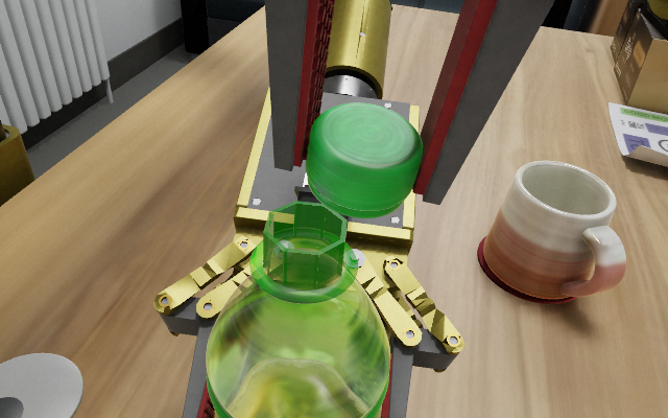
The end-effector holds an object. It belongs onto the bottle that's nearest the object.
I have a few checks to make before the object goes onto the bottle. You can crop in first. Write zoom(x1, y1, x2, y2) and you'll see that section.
zoom(160, 40, 490, 370)
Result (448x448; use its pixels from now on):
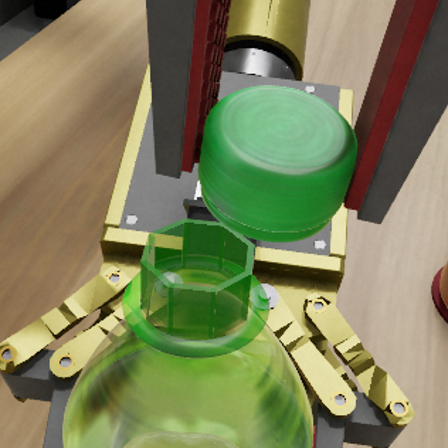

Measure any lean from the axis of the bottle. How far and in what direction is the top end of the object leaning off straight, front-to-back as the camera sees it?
9° toward the camera

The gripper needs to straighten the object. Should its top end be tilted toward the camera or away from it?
away

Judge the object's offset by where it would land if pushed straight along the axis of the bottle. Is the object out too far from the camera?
Yes

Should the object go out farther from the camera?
No

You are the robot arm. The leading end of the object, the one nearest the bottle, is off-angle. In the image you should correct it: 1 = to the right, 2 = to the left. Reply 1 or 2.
1

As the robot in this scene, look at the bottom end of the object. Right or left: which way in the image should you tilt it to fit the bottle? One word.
right

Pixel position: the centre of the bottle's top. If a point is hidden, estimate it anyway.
(199, 253)

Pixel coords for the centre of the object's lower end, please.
(268, 192)

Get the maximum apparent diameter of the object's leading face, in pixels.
138 px

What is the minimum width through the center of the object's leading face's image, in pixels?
94 px

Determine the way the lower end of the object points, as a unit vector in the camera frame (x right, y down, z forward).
[-0.14, 0.68, 0.72]

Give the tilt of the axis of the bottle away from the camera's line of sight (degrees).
51°

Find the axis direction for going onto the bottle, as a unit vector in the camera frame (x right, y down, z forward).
[-0.07, 0.79, 0.61]

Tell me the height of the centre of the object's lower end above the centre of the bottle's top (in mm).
13.0 mm

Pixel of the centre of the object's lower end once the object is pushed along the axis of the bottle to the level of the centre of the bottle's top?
(262, 242)

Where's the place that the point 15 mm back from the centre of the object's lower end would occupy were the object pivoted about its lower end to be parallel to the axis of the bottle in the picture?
(276, 127)

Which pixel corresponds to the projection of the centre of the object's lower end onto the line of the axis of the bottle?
(201, 202)
